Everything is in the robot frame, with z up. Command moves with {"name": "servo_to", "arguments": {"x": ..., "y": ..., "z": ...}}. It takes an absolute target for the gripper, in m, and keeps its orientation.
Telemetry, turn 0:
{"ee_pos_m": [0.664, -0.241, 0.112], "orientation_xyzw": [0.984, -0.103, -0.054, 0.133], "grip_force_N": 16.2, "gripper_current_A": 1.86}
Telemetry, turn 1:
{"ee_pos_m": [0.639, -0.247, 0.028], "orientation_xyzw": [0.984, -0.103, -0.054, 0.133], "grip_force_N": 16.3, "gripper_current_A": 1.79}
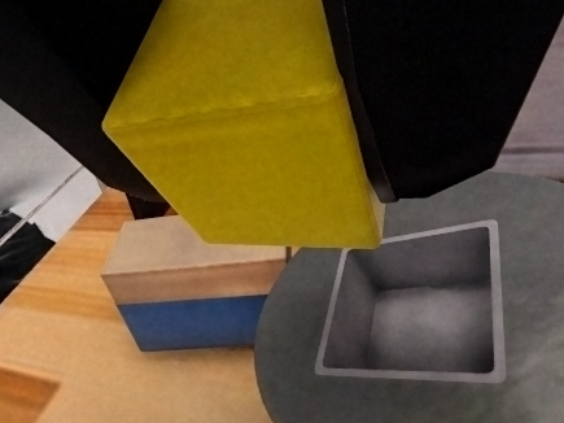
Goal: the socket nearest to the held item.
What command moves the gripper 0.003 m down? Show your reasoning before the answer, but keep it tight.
Now at [0.639, -0.247, 0.028]
Move by [0.000, 0.000, -0.003]
x: 0.639 + 0.000 = 0.639
y: -0.247 + 0.000 = -0.247
z: 0.028 - 0.003 = 0.025
Answer: {"name": "servo_to", "arguments": {"x": 0.639, "y": -0.247, "z": 0.025}}
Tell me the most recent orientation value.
[0.984, -0.103, -0.054, 0.133]
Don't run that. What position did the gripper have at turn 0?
[0.664, -0.241, 0.112]
